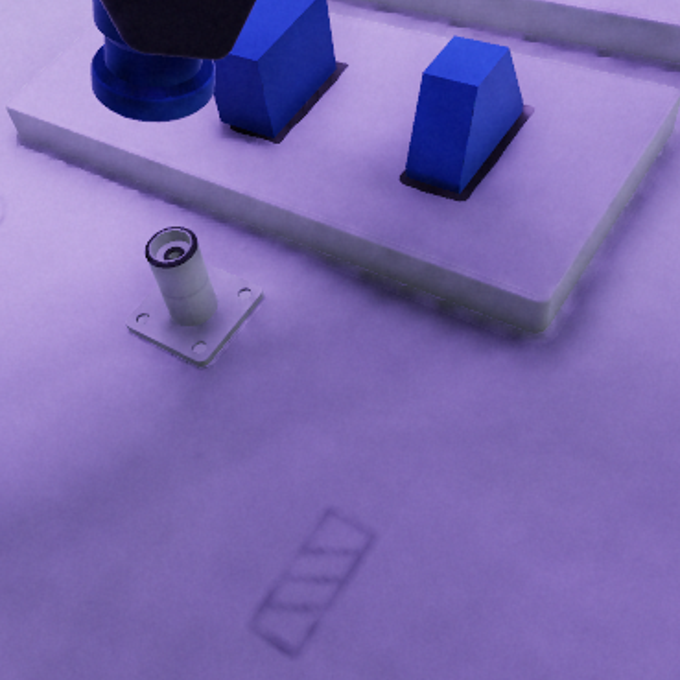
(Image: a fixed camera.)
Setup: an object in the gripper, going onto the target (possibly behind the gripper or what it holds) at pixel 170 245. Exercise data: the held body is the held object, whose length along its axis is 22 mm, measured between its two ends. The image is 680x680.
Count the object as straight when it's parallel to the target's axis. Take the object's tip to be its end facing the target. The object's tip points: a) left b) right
a
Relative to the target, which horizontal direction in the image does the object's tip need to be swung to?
Right
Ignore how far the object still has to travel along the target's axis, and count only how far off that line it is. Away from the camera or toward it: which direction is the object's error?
Toward the camera.
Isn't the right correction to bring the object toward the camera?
No
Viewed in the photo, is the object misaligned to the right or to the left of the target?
Right
